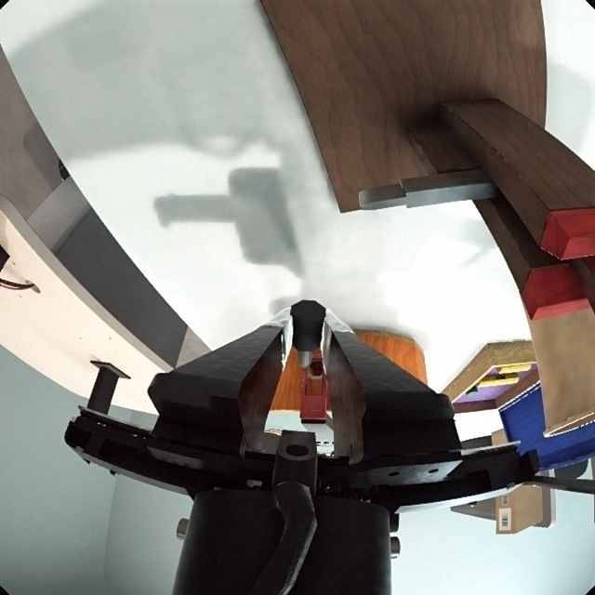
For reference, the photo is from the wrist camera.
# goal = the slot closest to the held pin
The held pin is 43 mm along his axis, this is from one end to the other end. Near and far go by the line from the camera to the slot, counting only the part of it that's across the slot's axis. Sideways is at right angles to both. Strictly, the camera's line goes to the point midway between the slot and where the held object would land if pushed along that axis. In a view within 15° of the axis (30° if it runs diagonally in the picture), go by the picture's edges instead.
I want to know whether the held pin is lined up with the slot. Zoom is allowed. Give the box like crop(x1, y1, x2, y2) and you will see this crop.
crop(250, 320, 350, 420)
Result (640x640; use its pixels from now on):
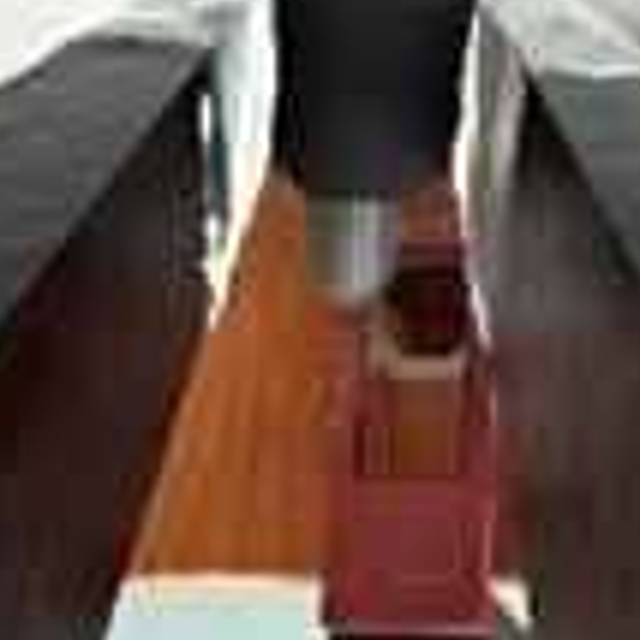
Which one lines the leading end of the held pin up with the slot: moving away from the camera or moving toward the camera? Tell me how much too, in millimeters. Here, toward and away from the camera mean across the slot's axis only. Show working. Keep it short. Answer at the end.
Leading end at [347, 285], slot at [417, 362]
Gap along the axis ≈ 22.9 mm
Pushed straight in, it lands at [400, 377]
Its miss has a component of 4.9 px toward the camera
Scale that way ≈ 8.88 px/mm
Offset = 4.9 / 8.88 = 0.6 mm
Answer: Away, 0.6 mm
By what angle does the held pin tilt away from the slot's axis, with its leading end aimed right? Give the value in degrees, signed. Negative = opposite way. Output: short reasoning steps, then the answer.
Leading end at [347, 285]
30 mm back along its center line: [365, 57]
If it were straight, that would be at [254, 124]
The difference has a component of 129.8 px right
At about 12.99 px/mm, that's 129.8 / 12.99 = 10.0 mm
Its back end leans asin(10.0 / 30) = 19° that way, so its leading end points left
Answer: -19
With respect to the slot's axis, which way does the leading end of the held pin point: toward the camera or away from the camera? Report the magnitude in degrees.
Toward, 3°
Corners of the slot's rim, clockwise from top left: [375, 256], [472, 252], [461, 475], [358, 477]
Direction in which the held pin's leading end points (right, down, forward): [-0.03, 0.76, 0.64]
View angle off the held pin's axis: 36°
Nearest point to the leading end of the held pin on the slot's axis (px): [365, 268]
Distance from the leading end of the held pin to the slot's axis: 2.2 mm
